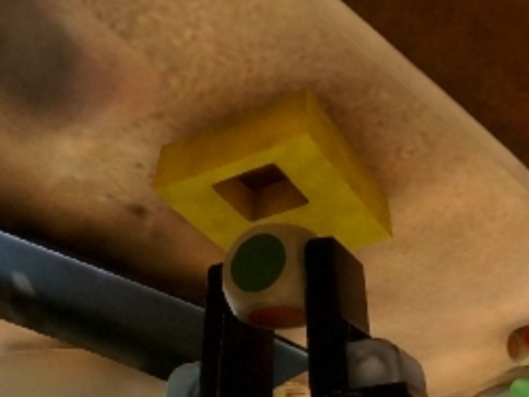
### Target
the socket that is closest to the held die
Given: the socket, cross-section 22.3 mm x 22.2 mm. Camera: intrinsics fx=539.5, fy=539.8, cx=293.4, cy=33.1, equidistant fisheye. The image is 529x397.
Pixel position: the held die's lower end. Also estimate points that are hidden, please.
(279, 240)
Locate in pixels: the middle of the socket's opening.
(260, 194)
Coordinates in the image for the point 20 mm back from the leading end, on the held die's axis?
(279, 313)
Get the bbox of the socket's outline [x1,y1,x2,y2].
[208, 161, 311, 222]
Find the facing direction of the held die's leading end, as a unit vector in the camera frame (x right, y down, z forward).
[-0.01, -0.64, 0.76]
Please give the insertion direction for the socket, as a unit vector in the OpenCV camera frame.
[-0.01, -0.58, 0.81]
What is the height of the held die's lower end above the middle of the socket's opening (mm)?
23 mm
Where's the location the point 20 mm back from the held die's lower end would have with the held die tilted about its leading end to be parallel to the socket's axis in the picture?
(279, 310)
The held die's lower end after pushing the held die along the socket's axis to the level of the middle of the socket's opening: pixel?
(280, 172)
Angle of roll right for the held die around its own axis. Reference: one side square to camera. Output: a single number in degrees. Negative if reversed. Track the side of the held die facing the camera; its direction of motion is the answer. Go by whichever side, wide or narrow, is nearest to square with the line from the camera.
-29
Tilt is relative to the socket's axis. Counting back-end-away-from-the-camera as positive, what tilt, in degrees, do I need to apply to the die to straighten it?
-4 degrees
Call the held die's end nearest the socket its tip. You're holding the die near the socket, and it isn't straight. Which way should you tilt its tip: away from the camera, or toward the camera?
away
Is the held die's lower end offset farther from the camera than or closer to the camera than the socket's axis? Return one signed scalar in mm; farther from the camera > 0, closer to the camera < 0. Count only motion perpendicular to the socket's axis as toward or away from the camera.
-11
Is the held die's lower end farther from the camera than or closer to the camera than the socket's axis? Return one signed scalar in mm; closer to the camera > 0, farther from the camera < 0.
11
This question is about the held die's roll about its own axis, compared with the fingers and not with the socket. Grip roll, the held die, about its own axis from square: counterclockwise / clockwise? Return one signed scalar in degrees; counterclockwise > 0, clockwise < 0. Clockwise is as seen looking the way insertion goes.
-1
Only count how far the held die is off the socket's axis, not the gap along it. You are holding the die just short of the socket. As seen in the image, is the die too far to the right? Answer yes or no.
Yes
